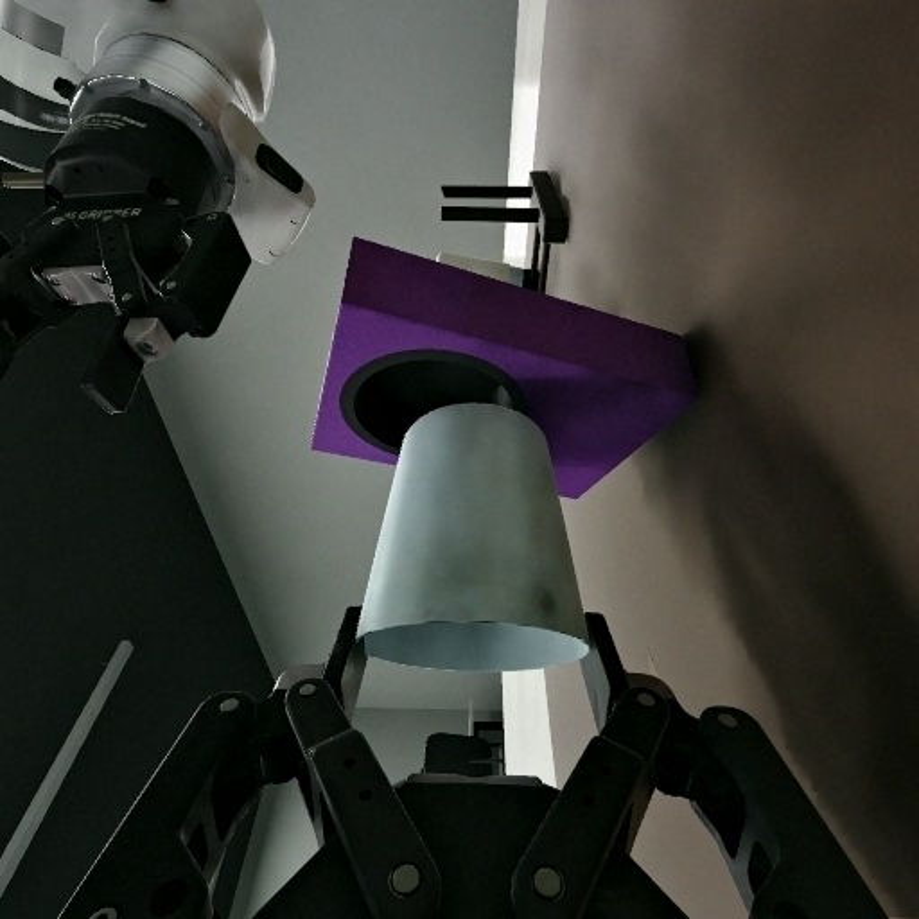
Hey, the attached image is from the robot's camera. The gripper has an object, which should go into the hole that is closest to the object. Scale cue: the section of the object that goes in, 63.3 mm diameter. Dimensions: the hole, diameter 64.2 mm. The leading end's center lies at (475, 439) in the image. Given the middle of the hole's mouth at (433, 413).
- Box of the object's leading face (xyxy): [410, 399, 540, 472]
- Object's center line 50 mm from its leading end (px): (473, 556)
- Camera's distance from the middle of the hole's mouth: 21.6 cm
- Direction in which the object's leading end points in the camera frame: [0.03, -0.85, 0.52]
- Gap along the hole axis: 8 mm
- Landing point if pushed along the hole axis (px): (475, 423)
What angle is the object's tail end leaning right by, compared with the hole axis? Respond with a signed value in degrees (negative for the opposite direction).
-1
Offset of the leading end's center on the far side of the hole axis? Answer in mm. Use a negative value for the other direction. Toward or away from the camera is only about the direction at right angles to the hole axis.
+6
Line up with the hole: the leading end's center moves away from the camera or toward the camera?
Toward
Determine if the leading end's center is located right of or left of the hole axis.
Right
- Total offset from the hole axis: 18 mm
